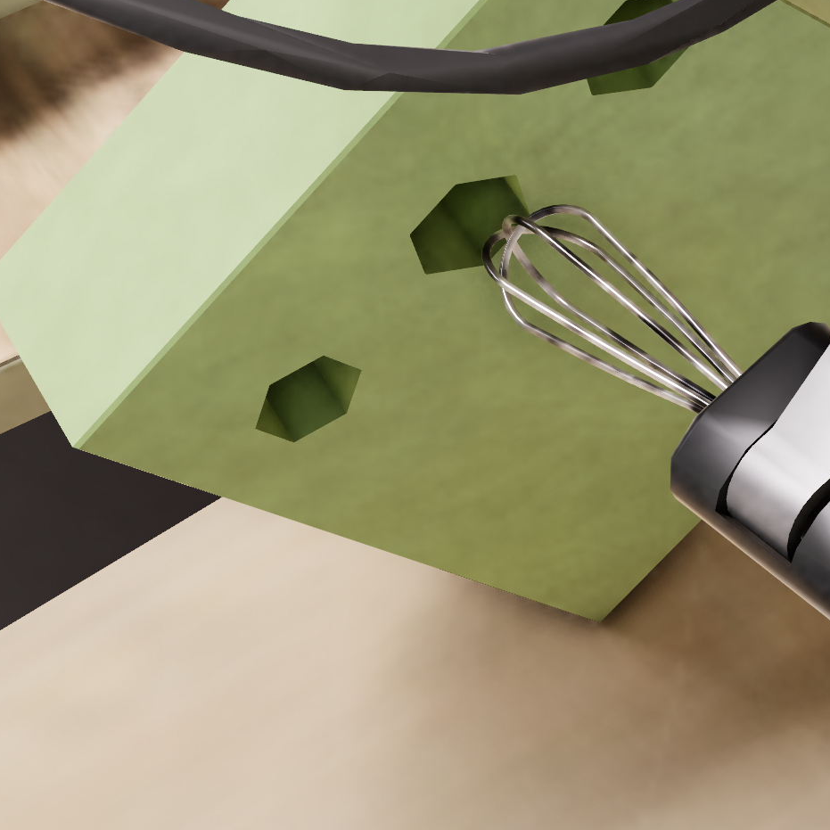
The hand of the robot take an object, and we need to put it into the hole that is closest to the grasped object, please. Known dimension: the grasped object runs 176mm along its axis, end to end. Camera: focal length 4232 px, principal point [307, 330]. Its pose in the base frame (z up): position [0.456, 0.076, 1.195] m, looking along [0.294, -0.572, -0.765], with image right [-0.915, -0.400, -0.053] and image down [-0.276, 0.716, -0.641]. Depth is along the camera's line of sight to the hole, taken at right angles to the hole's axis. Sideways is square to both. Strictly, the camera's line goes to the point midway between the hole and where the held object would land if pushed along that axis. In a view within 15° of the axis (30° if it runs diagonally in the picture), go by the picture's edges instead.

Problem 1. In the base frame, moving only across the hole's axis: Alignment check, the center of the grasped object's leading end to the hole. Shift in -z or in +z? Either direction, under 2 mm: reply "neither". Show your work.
Move right ≈ -3.2 mm, along [-0.61, -0.71, 0.36]
Move away from the camera ≈ 1.4 mm, along [-0.23, -0.27, -0.93]
z: -3.2 × 0.36 + 1.4 × -0.93 = -2.5 mm
Final answer: -z

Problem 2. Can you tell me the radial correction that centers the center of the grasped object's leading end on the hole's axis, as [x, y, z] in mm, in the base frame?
[1.6, 1.9, -2.5]

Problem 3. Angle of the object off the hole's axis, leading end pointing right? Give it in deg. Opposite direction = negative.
-15

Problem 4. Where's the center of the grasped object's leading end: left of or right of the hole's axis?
right

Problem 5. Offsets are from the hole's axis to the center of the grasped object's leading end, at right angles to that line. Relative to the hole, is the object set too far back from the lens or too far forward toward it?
Too far forward toward the lens, 1.4 mm.
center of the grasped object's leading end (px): [502, 230]
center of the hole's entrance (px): [470, 225]
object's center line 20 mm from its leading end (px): [597, 301]
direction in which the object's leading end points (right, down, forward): [-0.62, -0.50, 0.60]
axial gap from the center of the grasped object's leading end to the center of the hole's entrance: 4.9 mm
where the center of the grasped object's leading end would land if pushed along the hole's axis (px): [486, 207]
